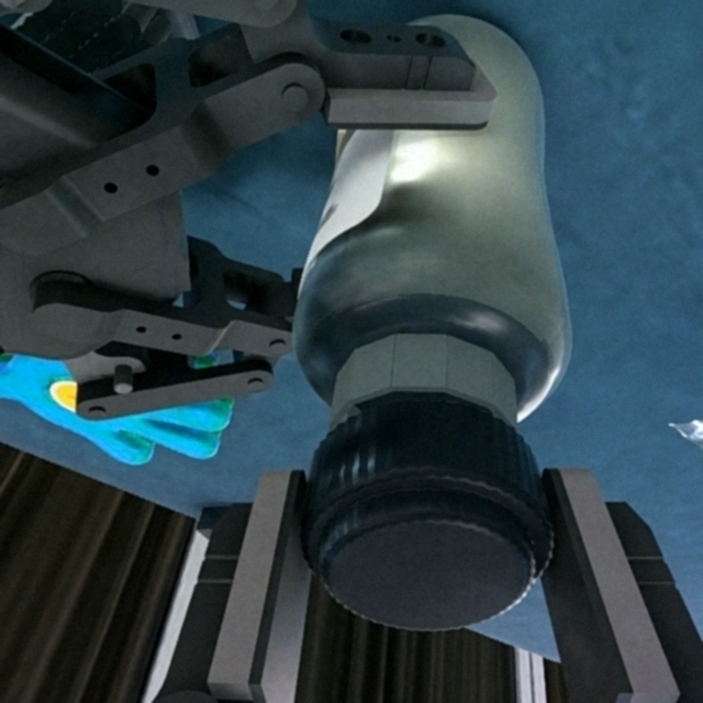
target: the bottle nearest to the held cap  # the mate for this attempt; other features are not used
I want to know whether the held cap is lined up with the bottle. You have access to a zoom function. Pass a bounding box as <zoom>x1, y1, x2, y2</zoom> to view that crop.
<zoom>260, 320, 610, 670</zoom>
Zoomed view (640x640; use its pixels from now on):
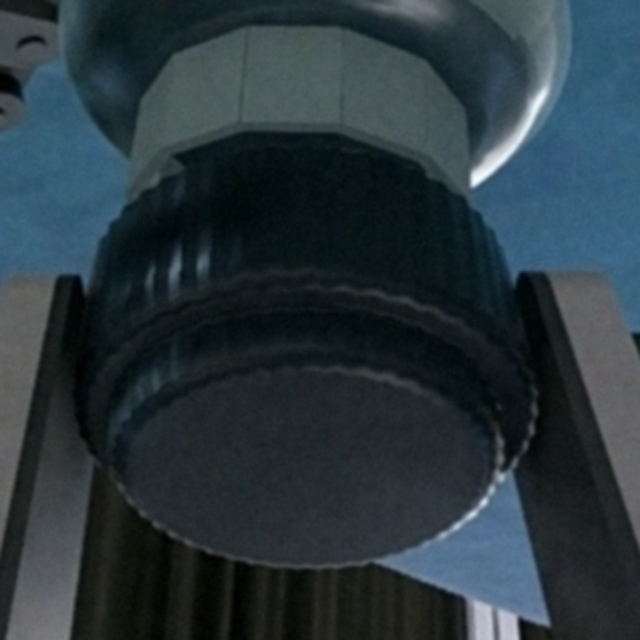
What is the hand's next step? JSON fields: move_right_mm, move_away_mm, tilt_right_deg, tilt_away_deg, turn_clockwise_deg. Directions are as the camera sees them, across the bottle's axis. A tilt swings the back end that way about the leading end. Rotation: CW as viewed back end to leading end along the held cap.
{"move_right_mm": -0.1, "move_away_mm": -1.6, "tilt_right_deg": -5, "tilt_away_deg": 12, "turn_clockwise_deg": 0}
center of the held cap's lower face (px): (294, 293)
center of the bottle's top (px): (296, 223)
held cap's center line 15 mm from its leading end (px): (302, 424)
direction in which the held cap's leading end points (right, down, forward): [0.05, -0.61, 0.79]
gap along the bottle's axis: 7.2 mm
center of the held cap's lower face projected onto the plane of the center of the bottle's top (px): (297, 231)
